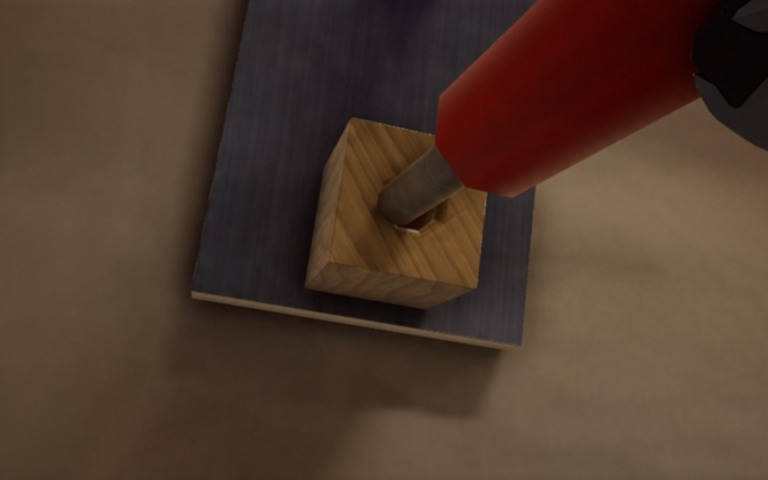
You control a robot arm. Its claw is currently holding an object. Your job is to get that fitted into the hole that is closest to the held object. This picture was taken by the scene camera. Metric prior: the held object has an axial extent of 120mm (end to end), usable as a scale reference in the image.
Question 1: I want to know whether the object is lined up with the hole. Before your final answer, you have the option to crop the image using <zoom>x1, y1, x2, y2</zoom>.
<zoom>310, 120, 490, 300</zoom>
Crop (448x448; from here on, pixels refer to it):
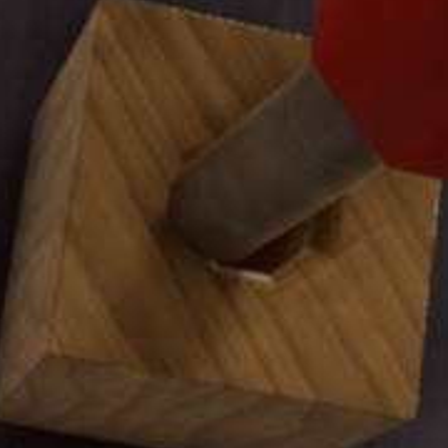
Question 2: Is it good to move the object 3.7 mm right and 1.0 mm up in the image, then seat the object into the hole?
No. Swing the object's rear end 6° left, pivoting on its leading end. Then make that move, and slide it straight in.
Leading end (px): (216,210)
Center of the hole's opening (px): (258,205)
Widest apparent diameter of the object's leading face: 108 px
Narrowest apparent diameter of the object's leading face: 97 px
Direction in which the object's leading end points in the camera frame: [-0.33, 0.21, 0.92]
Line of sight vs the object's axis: 25°
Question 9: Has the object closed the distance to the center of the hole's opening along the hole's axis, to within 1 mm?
Yes
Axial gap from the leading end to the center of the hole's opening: 1.0 mm
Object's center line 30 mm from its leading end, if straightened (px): (335,92)
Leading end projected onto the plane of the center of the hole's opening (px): (213,213)
